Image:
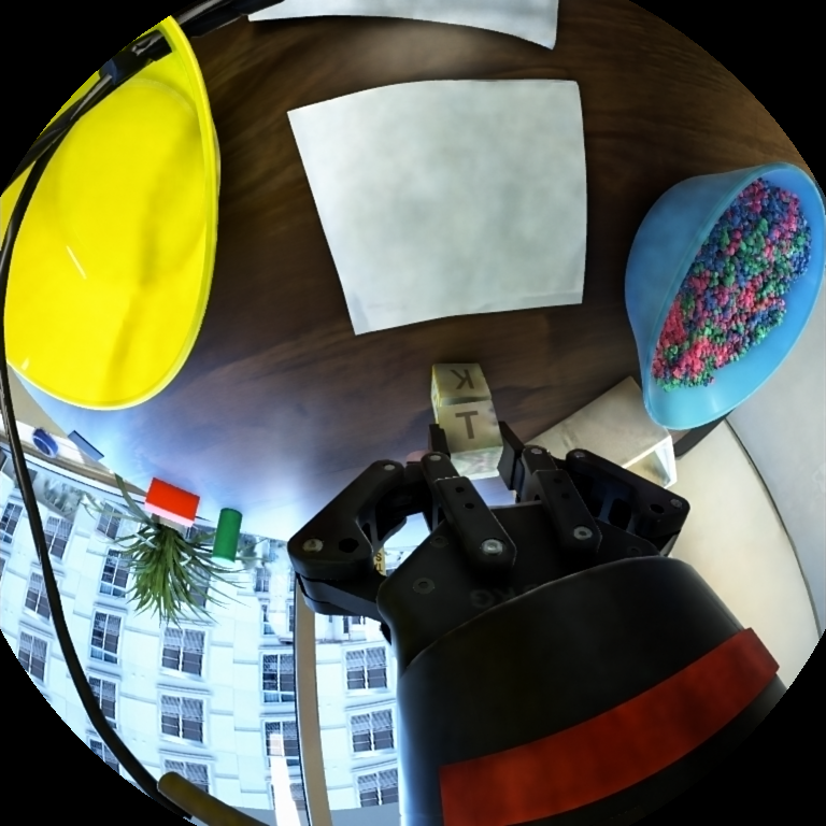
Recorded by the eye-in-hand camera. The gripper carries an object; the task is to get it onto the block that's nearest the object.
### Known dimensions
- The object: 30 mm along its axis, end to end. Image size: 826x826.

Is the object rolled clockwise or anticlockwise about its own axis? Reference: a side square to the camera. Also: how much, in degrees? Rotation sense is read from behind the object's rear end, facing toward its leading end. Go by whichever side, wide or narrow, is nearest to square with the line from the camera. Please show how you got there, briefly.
Across its leading end, its midline runs from (438, 423) to (490, 417)
Square to the camera, that would run from (439, 425) to (490, 415)
So it's rolled about 6° clockwise
=> Clockwise, 6°
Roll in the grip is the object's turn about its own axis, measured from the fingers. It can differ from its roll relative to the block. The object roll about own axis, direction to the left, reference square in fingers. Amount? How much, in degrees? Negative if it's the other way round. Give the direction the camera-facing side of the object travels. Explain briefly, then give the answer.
Across its leading end, its midline runs from (438, 423) to (490, 417)
Square in the fingers, that would run from (438, 421) to (490, 419)
So it's rolled about 8° to the left
=> 8
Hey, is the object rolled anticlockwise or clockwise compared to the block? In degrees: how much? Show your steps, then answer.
Across its leading end, its midline runs from (438, 423) to (490, 417)
Matched to the block, that would run from (438, 421) to (490, 419)
So it's rolled about 9° anticlockwise
=> Anticlockwise, 9°
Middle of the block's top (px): (463, 414)
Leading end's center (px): (464, 420)
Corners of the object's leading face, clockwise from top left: (436, 405), (492, 398), (489, 433), (440, 439)
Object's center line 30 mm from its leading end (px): (473, 465)
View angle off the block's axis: 50°
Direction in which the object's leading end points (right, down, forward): [-0.04, -0.75, 0.66]
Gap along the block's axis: 5.8 mm
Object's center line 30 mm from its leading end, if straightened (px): (475, 465)
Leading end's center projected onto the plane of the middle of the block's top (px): (463, 412)
